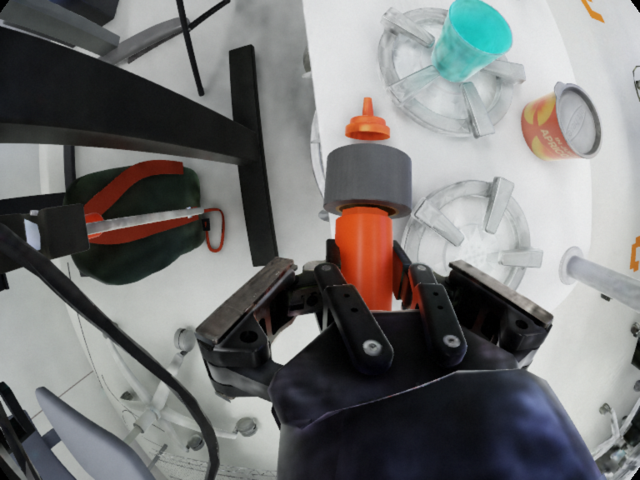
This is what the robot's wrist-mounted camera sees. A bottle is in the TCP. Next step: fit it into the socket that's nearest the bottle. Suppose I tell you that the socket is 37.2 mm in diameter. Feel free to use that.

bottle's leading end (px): [364, 213]
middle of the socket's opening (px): [367, 211]
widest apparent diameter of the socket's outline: 57 px
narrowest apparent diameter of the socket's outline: 13 px
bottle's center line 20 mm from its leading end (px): [363, 245]
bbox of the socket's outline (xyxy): [339, 203, 395, 216]
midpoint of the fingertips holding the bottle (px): [360, 253]
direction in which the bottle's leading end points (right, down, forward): [0.06, -0.98, 0.18]
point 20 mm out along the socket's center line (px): [365, 241]
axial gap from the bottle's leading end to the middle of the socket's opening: 3 mm
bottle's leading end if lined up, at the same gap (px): [367, 216]
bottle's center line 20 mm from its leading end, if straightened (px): [362, 245]
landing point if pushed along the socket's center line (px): [364, 208]
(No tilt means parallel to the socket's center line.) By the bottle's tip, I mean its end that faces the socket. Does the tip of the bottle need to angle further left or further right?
Further right
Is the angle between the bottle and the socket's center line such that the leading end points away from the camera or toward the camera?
away
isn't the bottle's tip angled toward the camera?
no
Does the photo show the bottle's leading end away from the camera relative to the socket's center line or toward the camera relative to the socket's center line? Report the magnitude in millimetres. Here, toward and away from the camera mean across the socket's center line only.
Can't tell exactly from this view: somewhere between 15 mm toward and 3 mm toward. A closer look or another angle would help.
